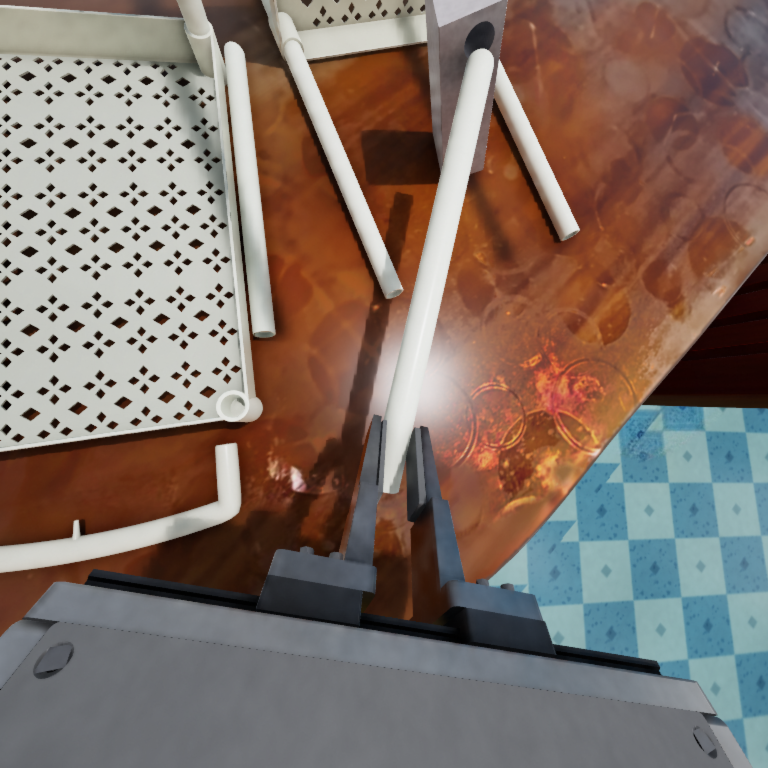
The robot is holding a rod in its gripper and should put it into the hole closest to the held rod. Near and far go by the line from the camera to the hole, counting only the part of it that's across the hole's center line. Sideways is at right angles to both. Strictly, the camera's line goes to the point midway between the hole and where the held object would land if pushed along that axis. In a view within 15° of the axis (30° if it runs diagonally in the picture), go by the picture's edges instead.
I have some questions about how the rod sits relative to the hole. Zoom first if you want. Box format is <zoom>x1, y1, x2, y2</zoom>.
<zoom>410, 0, 570, 160</zoom>
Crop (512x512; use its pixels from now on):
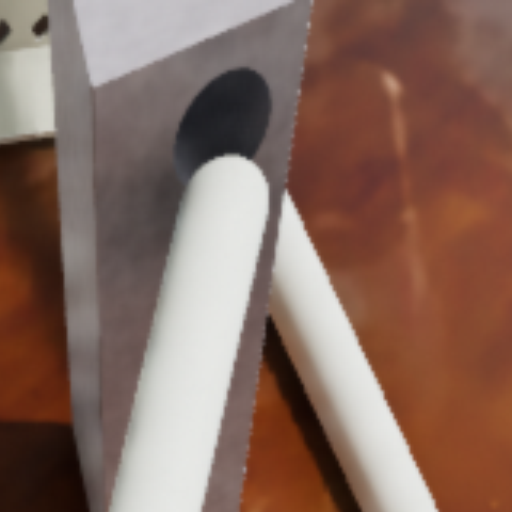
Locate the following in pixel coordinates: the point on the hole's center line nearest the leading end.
(232, 177)
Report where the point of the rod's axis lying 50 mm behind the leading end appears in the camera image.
(167, 456)
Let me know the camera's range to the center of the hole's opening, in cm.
25.9 cm
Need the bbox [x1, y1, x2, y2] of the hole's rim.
[173, 68, 271, 191]
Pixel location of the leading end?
(223, 208)
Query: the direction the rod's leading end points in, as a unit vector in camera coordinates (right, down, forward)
[0.23, -0.97, 0.09]
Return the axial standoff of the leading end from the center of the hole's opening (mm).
9.3 mm
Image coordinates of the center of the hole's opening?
(221, 133)
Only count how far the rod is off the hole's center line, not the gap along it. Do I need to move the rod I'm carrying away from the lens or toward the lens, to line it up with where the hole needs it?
I need to move it toward the lens.
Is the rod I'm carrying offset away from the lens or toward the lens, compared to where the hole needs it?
It's offset away from the lens.
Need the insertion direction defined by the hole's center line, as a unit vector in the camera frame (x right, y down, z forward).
[-0.16, -0.98, 0.11]
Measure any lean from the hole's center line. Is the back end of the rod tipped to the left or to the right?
left
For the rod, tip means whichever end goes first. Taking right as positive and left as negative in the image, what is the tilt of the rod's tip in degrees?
19.8°
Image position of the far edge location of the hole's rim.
(232, 179)
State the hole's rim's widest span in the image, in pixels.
135 px
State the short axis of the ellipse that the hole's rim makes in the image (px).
81 px
